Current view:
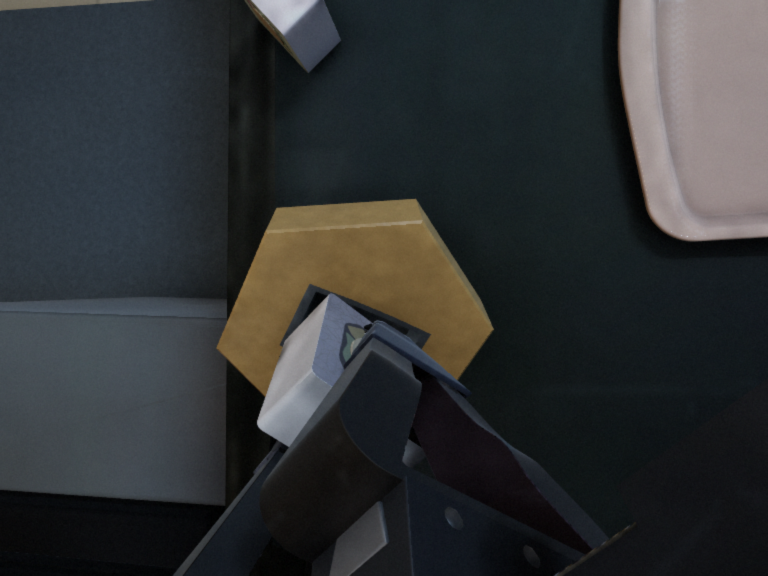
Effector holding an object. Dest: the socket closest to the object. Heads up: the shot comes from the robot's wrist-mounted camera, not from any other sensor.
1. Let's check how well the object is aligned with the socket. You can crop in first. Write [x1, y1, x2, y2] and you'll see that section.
[200, 210, 470, 480]
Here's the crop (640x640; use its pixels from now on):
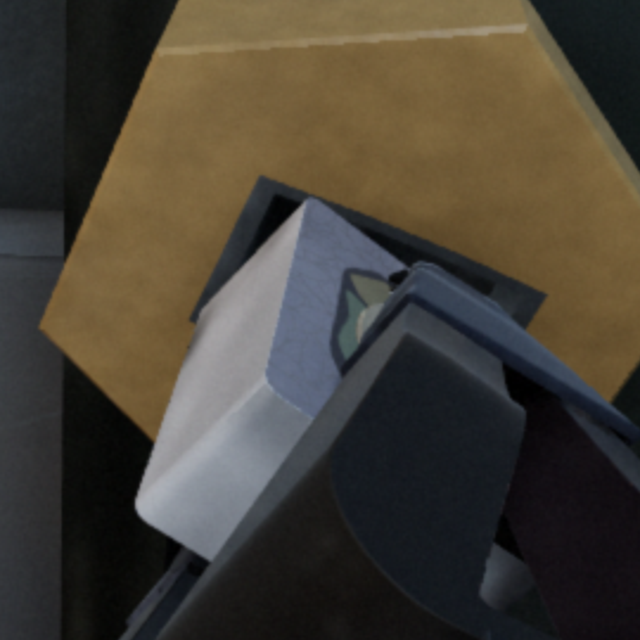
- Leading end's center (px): (370, 332)
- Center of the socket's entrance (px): (368, 307)
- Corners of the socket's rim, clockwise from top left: (276, 190), (526, 293), (450, 412), (210, 321)
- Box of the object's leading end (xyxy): [204, 192, 533, 455]
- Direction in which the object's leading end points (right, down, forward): [0.02, -0.47, 0.88]
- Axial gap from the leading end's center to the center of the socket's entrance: 17 mm
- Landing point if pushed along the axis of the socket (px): (371, 262)
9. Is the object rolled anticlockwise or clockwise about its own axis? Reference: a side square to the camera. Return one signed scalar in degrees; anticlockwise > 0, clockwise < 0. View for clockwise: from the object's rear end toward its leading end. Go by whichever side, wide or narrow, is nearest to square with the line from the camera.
-35
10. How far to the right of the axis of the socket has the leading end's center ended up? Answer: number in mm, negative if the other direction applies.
0
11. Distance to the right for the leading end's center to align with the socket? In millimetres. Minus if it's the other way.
0
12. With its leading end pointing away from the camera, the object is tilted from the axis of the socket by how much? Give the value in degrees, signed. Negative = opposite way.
0
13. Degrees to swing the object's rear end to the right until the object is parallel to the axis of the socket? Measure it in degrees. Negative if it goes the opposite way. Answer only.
+3
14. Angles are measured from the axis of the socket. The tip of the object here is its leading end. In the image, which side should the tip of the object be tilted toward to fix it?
Left
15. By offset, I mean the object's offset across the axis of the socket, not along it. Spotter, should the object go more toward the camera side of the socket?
No
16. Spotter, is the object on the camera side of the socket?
Yes
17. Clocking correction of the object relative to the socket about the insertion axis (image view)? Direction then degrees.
CCW 15 deg
